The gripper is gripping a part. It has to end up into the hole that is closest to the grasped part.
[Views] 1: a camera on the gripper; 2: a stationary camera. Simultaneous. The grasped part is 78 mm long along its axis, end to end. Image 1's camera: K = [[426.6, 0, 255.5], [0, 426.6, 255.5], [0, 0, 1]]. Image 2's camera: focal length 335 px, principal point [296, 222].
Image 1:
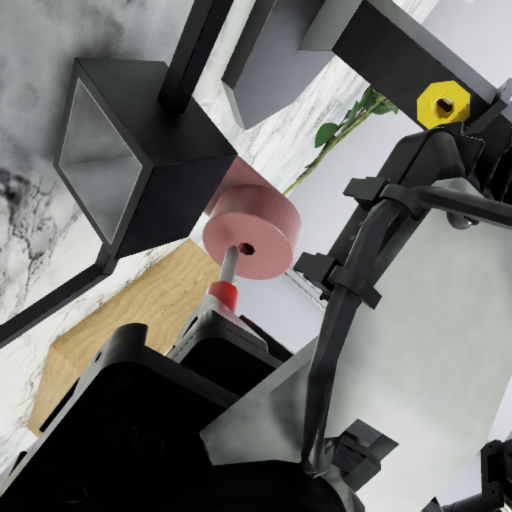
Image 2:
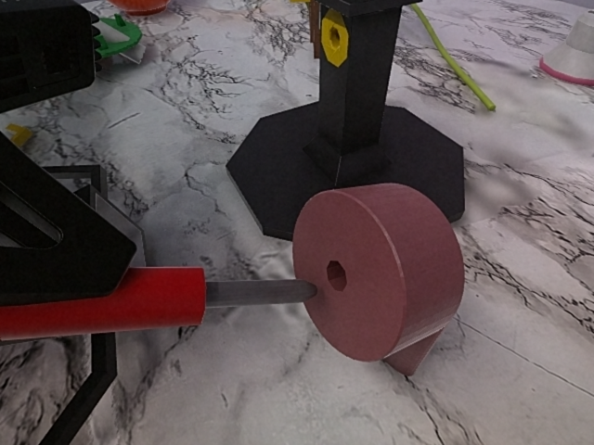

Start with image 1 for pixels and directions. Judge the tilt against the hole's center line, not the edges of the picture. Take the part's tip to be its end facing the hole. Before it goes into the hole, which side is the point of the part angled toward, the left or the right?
It's angled toward the left.
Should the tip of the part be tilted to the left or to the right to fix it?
The tip should be tilted to the right.
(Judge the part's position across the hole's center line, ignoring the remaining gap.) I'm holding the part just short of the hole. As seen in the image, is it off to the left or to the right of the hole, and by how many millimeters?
To the left, 7 mm
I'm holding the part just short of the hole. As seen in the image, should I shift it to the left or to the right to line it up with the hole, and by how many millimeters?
To the right, 7 mm
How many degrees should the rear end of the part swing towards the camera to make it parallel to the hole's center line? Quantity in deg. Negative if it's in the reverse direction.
-11
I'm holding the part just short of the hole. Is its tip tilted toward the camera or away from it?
Away from the camera.
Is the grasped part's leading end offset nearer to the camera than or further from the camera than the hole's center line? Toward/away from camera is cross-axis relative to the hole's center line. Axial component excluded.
nearer
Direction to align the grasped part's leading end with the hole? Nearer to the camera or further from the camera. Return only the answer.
further
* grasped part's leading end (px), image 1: [234, 247]
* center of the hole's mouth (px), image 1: [246, 249]
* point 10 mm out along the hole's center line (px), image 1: [241, 261]
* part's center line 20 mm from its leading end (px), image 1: [228, 270]
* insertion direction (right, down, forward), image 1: [0.27, -0.71, 0.65]
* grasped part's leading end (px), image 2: [315, 290]
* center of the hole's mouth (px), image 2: [336, 275]
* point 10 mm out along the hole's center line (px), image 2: [310, 283]
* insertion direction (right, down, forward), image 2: [0.84, -0.15, 0.51]
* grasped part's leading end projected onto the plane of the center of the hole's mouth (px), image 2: [327, 286]
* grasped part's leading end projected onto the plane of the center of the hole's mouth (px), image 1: [236, 241]
